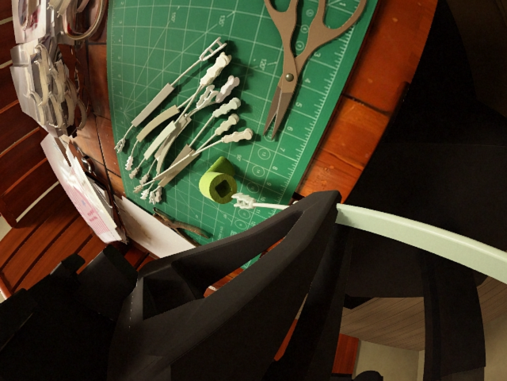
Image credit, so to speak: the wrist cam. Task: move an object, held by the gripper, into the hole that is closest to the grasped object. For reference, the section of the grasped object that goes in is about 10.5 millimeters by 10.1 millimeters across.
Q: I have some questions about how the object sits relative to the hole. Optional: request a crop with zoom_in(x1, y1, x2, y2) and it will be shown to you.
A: zoom_in(190, 150, 290, 250)
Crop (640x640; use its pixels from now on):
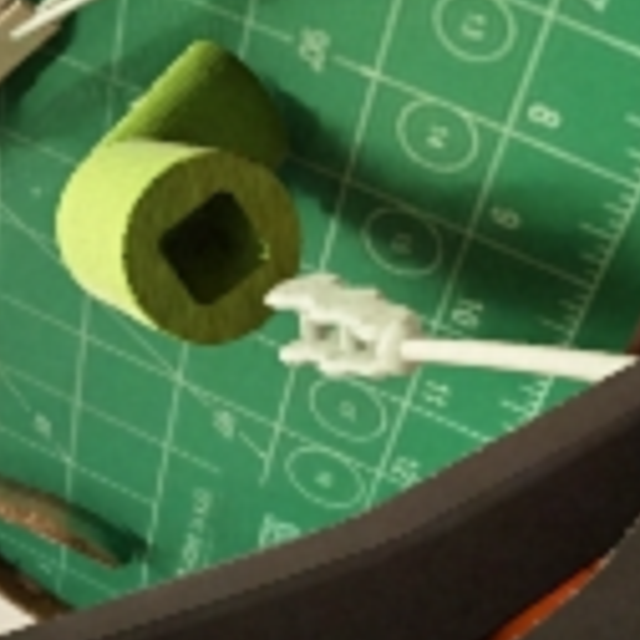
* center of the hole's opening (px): [214, 249]
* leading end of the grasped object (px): [299, 315]
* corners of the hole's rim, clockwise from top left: [153, 241], [226, 184], [273, 256], [202, 313]
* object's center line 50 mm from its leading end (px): [490, 394]
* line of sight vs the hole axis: 22°
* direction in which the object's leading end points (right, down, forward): [-0.45, -0.12, 0.89]
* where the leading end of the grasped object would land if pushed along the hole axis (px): [229, 287]
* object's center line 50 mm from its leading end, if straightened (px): [504, 395]
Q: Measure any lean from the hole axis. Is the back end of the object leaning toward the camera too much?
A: Yes
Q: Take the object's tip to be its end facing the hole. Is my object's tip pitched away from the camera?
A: Yes.
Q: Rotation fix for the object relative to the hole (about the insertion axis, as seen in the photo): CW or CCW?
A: CCW
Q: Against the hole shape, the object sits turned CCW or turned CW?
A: CW
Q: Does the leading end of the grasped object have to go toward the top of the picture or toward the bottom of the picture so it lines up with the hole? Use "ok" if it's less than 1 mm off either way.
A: up
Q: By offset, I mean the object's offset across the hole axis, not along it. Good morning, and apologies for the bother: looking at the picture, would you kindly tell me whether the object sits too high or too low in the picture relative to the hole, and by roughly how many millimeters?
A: Too low, by 4.5 mm
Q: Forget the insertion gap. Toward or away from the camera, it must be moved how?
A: Toward the camera
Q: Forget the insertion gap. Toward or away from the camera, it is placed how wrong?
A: Too far away from the camera
